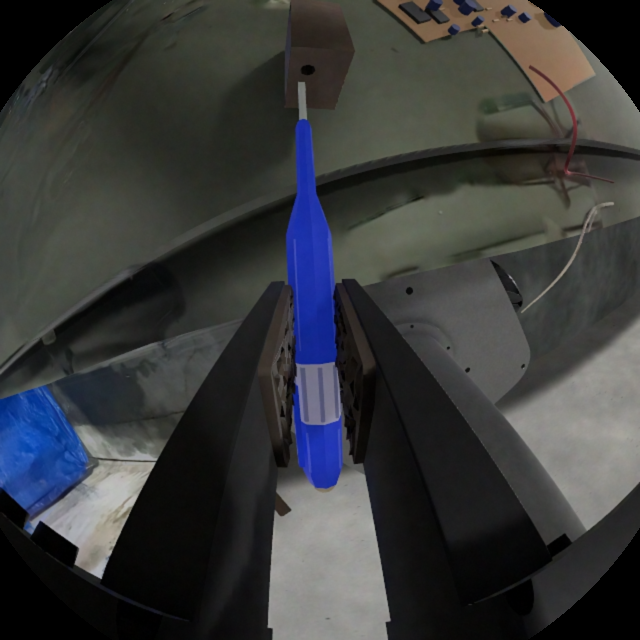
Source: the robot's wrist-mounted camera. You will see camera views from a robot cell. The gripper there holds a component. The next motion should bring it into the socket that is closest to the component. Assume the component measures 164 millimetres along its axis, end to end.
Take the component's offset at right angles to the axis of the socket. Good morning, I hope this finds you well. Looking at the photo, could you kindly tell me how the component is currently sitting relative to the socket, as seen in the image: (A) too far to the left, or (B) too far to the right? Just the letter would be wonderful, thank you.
A
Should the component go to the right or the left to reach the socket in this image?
The right
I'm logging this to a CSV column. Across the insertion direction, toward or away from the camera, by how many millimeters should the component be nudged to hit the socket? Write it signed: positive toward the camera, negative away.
2
